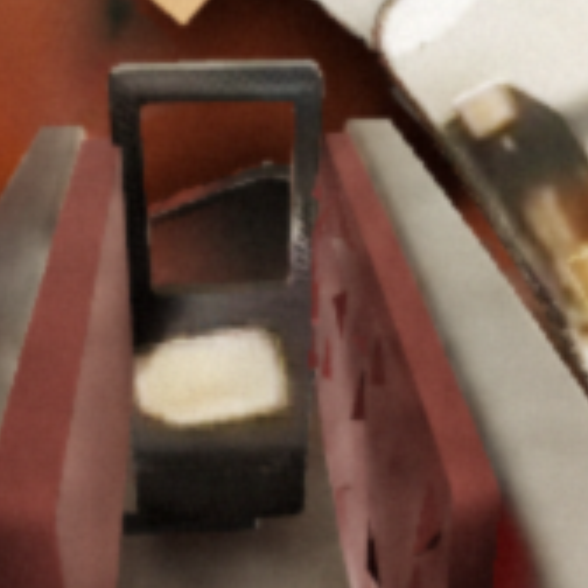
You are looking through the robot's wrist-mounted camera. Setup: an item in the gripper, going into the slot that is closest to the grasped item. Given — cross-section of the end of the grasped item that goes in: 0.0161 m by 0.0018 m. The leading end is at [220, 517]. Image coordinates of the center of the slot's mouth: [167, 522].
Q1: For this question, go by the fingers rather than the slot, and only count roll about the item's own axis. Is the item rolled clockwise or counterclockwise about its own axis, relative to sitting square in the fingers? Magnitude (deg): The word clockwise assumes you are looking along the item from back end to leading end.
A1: 1° counterclockwise
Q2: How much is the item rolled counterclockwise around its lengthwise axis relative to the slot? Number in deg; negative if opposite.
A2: -1
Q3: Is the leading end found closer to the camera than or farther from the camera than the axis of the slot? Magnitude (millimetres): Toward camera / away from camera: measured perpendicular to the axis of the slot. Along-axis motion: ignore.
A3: 0.8 mm closer
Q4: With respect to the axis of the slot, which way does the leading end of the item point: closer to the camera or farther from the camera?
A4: Farther
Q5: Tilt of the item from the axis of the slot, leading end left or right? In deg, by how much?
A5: 1° right
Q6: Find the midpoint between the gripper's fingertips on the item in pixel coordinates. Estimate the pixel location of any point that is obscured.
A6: [217, 255]
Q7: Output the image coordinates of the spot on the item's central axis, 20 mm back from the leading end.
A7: [217, 347]
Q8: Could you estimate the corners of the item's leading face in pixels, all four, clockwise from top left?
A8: [138, 514], [302, 508], [304, 519], [137, 526]
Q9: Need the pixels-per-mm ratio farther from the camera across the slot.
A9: 6.6
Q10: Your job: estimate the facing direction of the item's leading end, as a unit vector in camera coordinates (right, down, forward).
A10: [0.05, 0.88, 0.47]
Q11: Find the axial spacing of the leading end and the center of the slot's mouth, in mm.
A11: 1.1
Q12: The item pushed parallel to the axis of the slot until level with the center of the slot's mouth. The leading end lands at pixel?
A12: [220, 526]
